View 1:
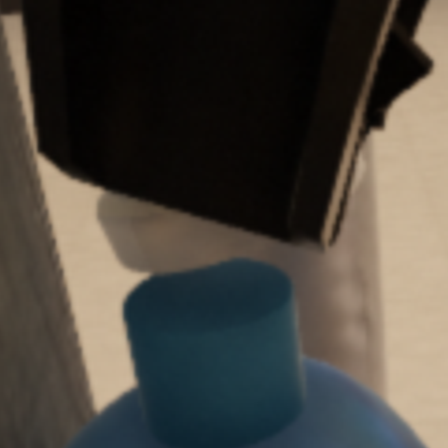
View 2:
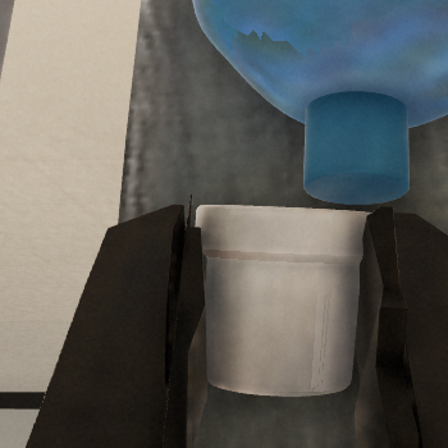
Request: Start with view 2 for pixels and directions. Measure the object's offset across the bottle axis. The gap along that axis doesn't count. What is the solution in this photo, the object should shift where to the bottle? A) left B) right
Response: B

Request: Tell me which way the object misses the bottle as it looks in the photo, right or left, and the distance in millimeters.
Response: Left, 9.8 millimeters

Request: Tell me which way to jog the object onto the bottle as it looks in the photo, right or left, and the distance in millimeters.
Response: Right, 9.8 millimeters

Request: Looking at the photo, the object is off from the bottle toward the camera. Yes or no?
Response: Yes

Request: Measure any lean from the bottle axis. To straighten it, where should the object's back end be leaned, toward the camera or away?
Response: It should be leaned toward the camera.
